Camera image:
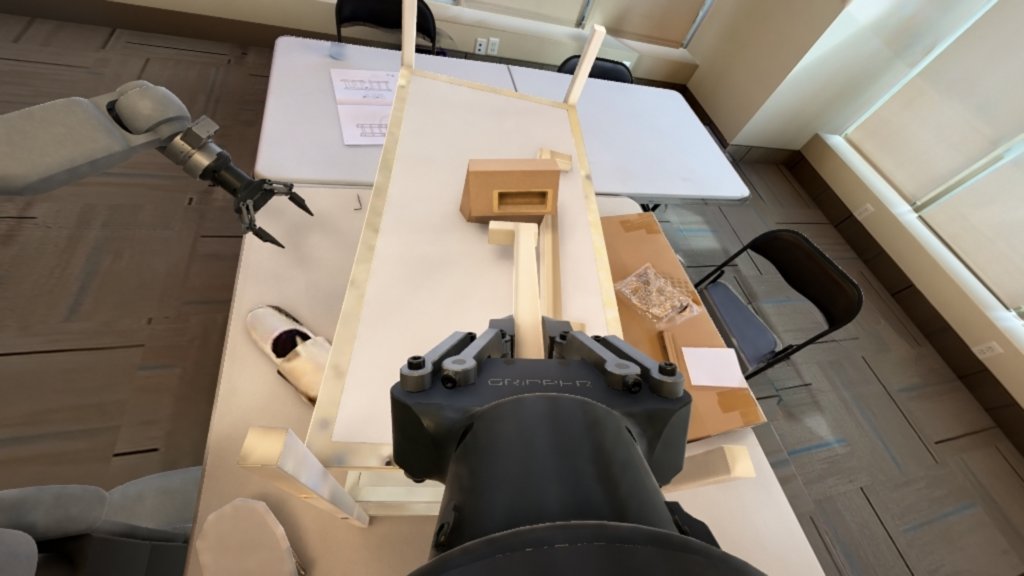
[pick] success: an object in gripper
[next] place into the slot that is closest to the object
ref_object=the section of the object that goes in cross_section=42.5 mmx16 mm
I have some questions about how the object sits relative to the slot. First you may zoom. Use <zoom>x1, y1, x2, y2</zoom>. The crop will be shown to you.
<zoom>410, 140, 590, 320</zoom>
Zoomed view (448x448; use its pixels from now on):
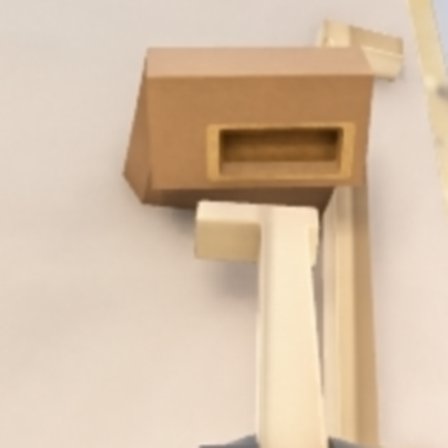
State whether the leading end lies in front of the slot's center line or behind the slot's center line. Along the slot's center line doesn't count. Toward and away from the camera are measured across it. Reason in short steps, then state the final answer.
Leading end at [256, 223], slot at [280, 151]
Gap along the axis ≈ 14.7 mm
Pushed straight in, it lands at [253, 205]
Its miss has a component of 47.2 px away from the viewer
Scale that way ≈ 2.5 px/mm
Offset = 47.2 / 2.5 = 18.9 mm
So: Behind
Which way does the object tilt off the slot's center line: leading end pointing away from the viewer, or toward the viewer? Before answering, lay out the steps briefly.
Leading end at [256, 223]
50 mm back along its center line: [255, 289]
If it were straight, that would be at [268, 297]
The difference has a component of 10.5 px toward the viewer
At about 2.67 px/mm, that's 10.5 / 2.67 = 3.9 mm
Its back end leans asin(3.9 / 50) = 4° that way, so its leading end points away from the viewer
So: Away
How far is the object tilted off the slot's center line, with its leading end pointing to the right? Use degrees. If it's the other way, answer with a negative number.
4
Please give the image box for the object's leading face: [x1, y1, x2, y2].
[197, 199, 317, 247]
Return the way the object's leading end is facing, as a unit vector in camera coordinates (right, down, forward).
[0.01, -0.54, 0.84]
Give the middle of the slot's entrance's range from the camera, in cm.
35.3 cm
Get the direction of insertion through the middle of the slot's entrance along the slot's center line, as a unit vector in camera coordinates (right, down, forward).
[-0.07, -0.59, 0.80]
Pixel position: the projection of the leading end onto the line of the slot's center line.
[284, 169]
